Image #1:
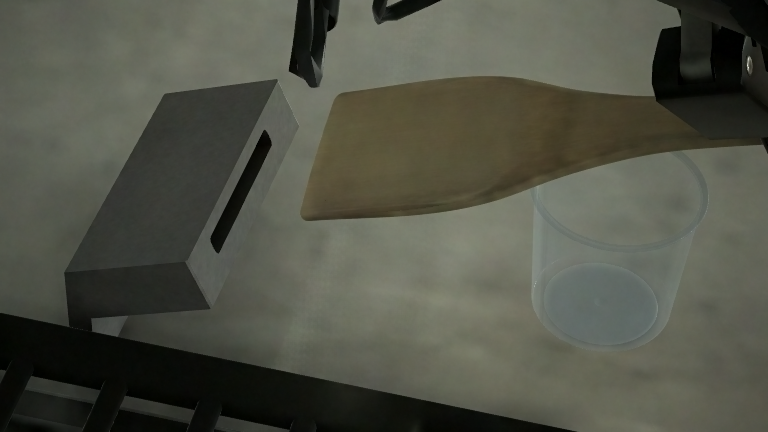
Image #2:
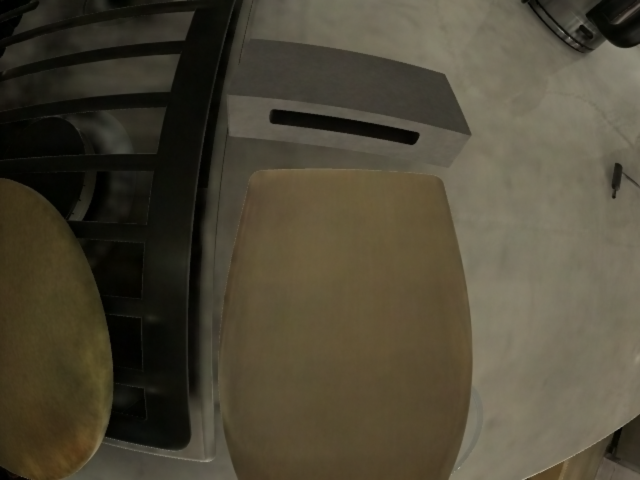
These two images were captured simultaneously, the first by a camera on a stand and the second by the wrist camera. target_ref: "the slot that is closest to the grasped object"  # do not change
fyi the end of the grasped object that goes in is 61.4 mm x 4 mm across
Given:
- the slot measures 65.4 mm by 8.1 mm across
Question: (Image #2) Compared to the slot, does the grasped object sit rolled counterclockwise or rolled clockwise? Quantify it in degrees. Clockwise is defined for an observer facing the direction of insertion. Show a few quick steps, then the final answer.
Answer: Across its leading end, its midline runs from [259, 170] to [433, 174]
Matched to the slot, that would run from [258, 159] to [428, 184]
So it's rolled about 11° counterclockwise
=> counterclockwise, 11 deg
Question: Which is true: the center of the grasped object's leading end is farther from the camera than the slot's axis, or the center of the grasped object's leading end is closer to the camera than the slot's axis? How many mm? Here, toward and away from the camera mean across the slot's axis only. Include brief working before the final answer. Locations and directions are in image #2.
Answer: Image #2: leading end at [347, 170], slot at [346, 126]
Image #1: leading end at [316, 156], slot at [241, 190]
Let g be the gap along the axis, d the offset away from image #2's camera, and s the offset to the right in image #2
s ≈ -0.4 mm
In image #2 it looks 13.6 mm out along the axis: 0.65 g + 0.76 d = 13.6
In image #1 it looks 28.1 mm out along the axis: 0.87 g + 0.39 d + 0.3 s = 28.1
Solving: g = 39.6 mm, d = -16.0 mm
=> closer, 16.0 mm
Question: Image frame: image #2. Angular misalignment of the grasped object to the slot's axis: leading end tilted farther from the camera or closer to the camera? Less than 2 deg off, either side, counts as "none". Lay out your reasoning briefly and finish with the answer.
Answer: Leading end at [347, 170]
50 mm back along its center line: [348, 337]
If it were straight, that would be at [350, 337]
The difference has a component of 0.6 px farther from the camera
At about 0.86 px/mm, that's 0.6 / 0.86 = 0.7 mm
Its back end leans asin(0.7 / 50) = 1° that way, so its leading end points closer to the camera
=> none
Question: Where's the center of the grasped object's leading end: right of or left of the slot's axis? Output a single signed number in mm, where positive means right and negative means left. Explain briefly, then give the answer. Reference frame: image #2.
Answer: Leading end at [347, 170], slot at [346, 126]
Gap along the axis ≈ 39.4 mm
Pushed straight in, it lands at [344, 96]
Its miss has a component of 0.9 px left
Scale that way ≈ 2.47 px/mm
Offset = 0.9 / 2.47 = 0.4 mm
=> -0.4
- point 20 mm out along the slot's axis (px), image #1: [288, 185]
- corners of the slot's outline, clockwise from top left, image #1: [264, 127], [272, 143], [217, 256], [209, 239]
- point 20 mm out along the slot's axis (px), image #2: [348, 160]
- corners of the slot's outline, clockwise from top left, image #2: [269, 108], [421, 133], [414, 145], [268, 123]
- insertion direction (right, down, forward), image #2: [0.03, -0.87, 0.49]
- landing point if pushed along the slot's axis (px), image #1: [222, 166]
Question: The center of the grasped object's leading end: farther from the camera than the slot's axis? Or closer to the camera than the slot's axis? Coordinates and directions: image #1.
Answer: closer
